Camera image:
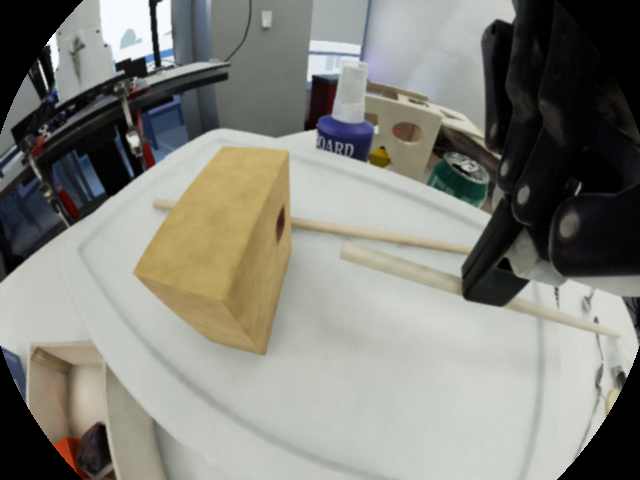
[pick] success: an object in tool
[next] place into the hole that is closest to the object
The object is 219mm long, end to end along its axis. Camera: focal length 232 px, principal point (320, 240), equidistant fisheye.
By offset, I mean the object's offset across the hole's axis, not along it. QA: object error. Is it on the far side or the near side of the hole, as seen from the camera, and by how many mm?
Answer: Far side, 5.6 mm

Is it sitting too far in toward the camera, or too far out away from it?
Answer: Too far out away from it

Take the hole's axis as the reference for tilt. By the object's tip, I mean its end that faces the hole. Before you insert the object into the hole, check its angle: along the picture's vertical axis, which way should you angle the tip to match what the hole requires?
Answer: Down

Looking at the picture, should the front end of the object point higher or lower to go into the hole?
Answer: lower

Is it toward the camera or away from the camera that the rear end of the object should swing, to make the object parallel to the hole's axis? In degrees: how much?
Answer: away, 7.3°

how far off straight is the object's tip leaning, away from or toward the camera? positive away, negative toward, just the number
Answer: +7.3°
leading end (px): (342, 249)
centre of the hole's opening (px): (280, 224)
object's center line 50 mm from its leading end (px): (464, 288)
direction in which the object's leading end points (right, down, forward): [-0.94, -0.30, 0.16]
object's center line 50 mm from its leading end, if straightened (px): (461, 267)
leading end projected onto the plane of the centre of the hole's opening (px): (281, 239)
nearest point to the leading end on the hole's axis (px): (345, 234)
